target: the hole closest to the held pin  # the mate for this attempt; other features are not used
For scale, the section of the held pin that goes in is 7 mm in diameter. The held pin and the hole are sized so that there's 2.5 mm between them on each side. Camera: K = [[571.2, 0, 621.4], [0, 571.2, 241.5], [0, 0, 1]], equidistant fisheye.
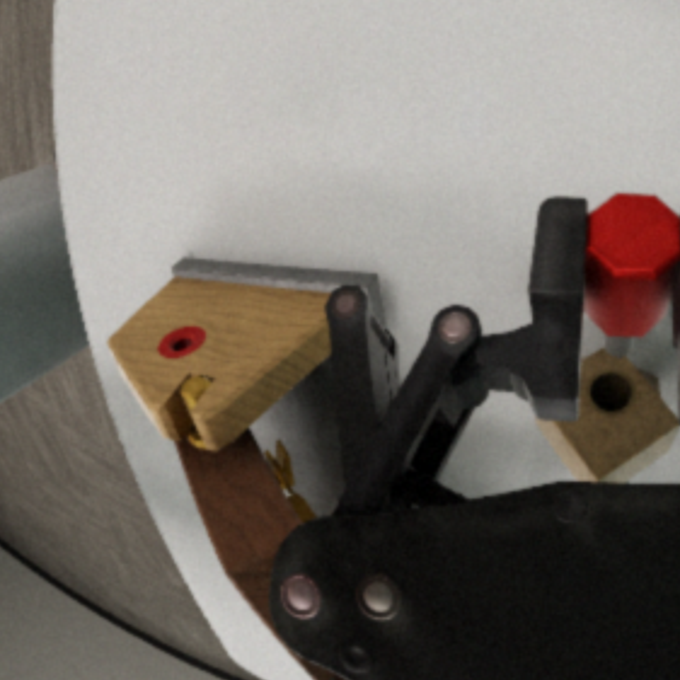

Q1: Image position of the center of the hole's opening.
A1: [611, 391]
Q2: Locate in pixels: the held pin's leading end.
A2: [617, 345]
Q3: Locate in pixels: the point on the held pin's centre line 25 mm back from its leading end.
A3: [624, 305]
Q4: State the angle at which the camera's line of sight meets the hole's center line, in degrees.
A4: 24
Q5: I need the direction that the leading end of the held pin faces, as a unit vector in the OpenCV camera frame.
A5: [-0.06, 0.49, 0.87]
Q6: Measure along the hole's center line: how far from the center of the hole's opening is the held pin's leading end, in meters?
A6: 0.0282 m
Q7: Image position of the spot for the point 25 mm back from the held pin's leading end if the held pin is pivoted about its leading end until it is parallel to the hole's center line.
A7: [626, 288]
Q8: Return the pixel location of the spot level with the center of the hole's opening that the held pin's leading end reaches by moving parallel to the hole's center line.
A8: [610, 391]
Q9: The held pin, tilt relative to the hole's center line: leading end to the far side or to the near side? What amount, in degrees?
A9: 9 degrees to the far side
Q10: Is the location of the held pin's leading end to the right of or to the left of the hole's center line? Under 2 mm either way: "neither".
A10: neither
